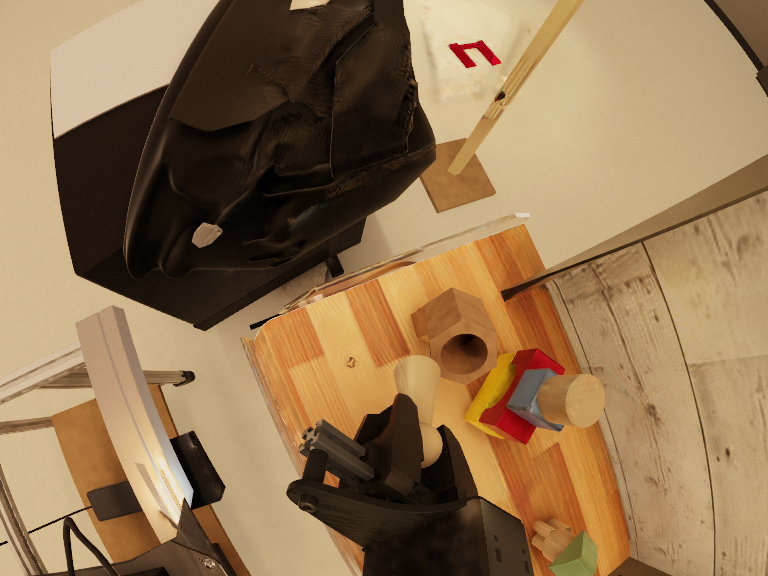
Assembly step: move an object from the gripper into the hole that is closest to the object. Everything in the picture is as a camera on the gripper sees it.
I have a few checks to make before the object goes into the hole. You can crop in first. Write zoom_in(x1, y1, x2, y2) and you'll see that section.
zoom_in(290, 260, 530, 500)
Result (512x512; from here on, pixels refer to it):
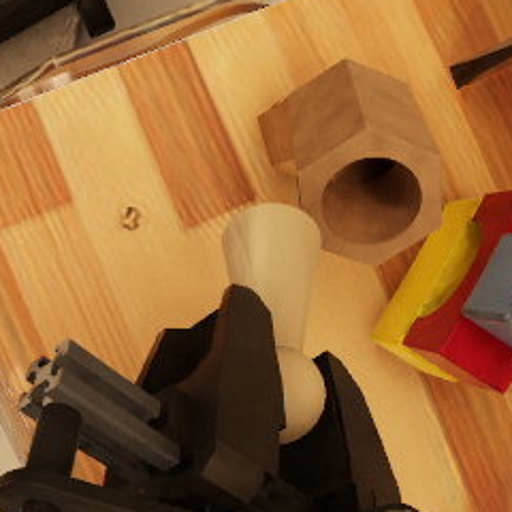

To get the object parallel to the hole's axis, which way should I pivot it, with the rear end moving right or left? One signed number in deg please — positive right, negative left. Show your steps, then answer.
Leading end at [271, 241]
20 mm back along its center line: [272, 297]
If it were straight, that would be at [272, 291]
The difference has a component of 1.5 px left
At about 4.47 px/mm, that's 1.5 / 4.47 = 0.3 mm
Its rear end leans asin(0.3 / 20) = 1° that way, so its leading end points right
So: 1

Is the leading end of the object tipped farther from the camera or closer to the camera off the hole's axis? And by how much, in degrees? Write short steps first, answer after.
Leading end at [271, 241]
20 mm back along its center line: [272, 297]
If it were straight, that would be at [272, 291]
The difference has a component of 5.7 px farther from the camera
At about 3.5 px/mm, that's 5.7 / 3.5 = 1.6 mm
Its rear end leans asin(1.6 / 20) = 5° that way, so its leading end points closer to the camera
So: 5° closer

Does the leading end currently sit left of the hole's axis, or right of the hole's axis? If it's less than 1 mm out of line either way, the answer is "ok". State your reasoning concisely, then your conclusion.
Leading end at [271, 241], hole at [371, 202]
Gap along the axis ≈ 15.6 mm
Pushed straight in, it lands at [270, 208]
Its miss has a component of 101.7 px left
Scale that way ≈ 3.83 px/mm
Offset = 101.7 / 3.83 = 26.6 mm
So: left

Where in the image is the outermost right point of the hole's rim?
[421, 194]

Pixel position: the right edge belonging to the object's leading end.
[320, 235]

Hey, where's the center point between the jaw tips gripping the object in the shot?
[260, 348]

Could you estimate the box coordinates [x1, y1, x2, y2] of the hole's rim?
[321, 157, 421, 244]

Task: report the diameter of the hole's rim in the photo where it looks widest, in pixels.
102

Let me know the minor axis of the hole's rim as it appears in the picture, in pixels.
86

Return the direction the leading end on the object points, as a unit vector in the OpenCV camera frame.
[0.06, -0.43, 0.90]

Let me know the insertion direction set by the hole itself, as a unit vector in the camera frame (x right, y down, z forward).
[0.06, -0.36, 0.93]
